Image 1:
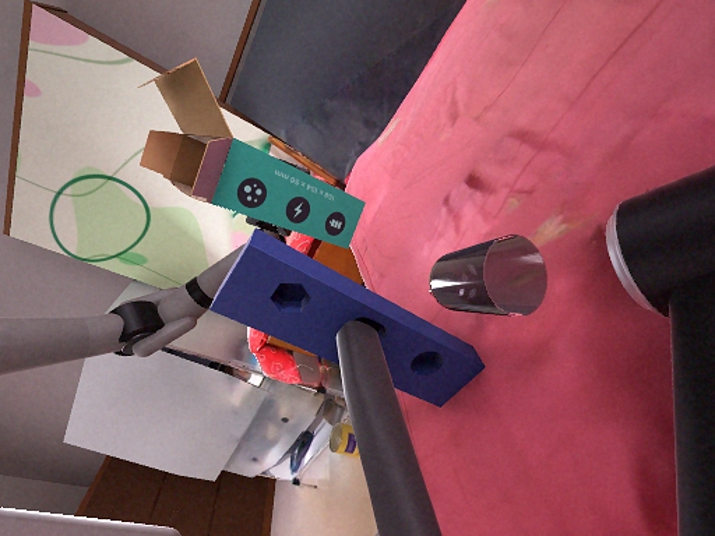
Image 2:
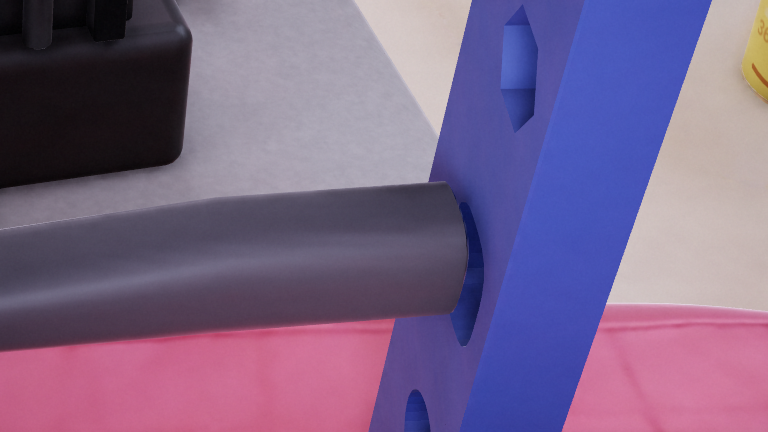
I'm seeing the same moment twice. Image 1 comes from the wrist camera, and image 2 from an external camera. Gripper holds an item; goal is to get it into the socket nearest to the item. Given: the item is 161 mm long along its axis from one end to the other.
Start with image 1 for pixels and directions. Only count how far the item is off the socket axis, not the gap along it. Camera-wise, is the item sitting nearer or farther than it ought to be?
nearer

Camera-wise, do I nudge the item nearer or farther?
farther

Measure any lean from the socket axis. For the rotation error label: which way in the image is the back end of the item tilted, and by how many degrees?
Right, 2°

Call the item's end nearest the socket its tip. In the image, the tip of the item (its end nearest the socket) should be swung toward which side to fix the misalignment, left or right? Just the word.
right

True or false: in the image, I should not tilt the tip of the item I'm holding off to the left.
True

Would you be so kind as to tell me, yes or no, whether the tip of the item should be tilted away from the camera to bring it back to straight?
No

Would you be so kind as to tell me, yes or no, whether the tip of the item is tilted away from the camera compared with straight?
Yes

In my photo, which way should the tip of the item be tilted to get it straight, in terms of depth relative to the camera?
Toward the camera

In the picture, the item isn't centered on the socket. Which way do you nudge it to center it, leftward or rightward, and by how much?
Rightward, 5 mm
